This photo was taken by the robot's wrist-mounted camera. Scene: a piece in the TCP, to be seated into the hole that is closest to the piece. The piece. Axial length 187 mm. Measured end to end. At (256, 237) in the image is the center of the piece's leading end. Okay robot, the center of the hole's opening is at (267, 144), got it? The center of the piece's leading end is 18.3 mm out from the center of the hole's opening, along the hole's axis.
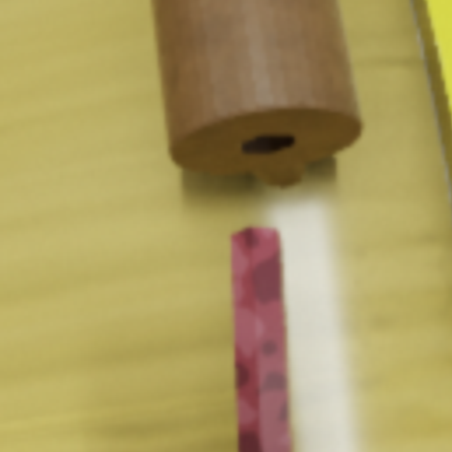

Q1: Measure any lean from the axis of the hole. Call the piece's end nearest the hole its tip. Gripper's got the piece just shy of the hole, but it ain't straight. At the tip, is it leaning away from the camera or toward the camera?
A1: Away
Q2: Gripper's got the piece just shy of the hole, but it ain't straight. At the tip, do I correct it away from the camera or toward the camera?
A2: Toward
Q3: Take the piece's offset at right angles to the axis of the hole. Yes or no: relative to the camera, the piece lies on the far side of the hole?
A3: No
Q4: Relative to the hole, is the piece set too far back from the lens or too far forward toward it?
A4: Too far forward toward the lens, 16.6 mm.
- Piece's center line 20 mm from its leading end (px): (263, 384)
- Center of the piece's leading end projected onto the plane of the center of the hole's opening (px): (237, 110)
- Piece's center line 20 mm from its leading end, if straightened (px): (278, 386)
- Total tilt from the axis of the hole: 15°
